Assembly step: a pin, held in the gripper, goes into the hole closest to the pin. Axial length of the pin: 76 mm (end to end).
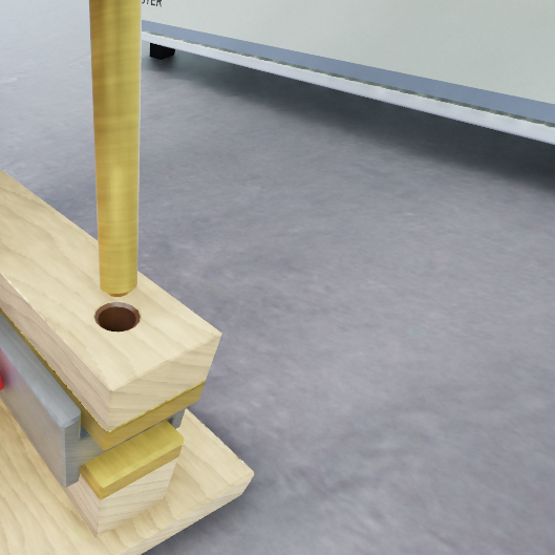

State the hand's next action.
Tilt the pin's upper end 5° right and 13° toward the camera, pivoting on its lower end. Then push it straight in.
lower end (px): x=118, y=292
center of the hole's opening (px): x=117, y=315
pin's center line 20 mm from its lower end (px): x=116, y=166
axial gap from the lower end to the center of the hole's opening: 5.3 mm
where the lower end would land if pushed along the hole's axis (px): x=116, y=315
